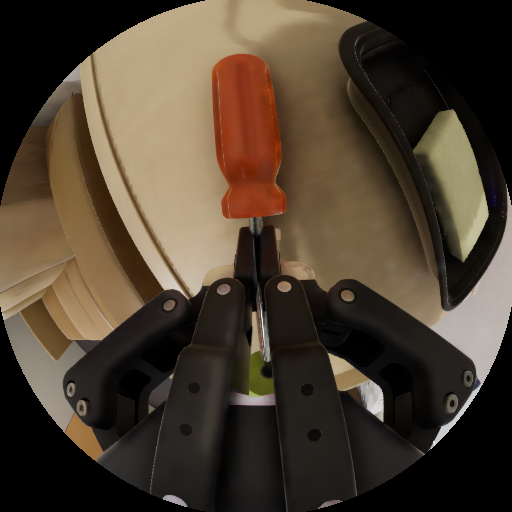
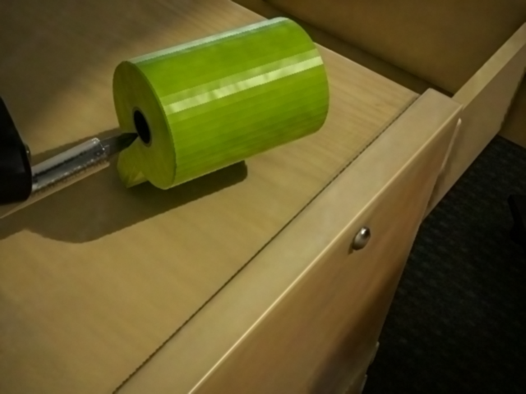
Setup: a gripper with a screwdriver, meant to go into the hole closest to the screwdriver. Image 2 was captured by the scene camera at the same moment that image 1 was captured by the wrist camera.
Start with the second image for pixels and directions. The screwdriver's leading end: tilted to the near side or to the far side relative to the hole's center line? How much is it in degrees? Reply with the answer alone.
near side, 5 degrees
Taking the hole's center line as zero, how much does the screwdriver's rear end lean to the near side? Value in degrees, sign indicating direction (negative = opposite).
-5
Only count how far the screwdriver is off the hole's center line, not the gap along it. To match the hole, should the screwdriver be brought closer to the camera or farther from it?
Closer
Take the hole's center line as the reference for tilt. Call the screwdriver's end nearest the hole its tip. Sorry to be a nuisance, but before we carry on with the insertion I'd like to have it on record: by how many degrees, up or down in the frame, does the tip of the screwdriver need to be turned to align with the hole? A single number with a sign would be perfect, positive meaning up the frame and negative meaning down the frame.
-7°
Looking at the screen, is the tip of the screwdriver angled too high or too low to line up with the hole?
Too high
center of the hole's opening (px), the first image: (269, 370)
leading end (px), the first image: (269, 367)
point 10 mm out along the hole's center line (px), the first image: (269, 364)
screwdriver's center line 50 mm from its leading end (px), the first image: (264, 312)
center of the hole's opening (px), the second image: (141, 127)
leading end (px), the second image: (137, 134)
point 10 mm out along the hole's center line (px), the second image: (112, 136)
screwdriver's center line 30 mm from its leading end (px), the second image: (50, 176)
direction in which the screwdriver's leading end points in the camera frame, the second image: [0.82, -0.45, 0.35]
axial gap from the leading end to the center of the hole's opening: 1.7 mm
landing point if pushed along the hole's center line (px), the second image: (142, 132)
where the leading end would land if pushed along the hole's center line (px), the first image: (269, 368)
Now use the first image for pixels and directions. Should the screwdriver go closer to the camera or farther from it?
Closer
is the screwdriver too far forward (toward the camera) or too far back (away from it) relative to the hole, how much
too far back, 2.2 mm
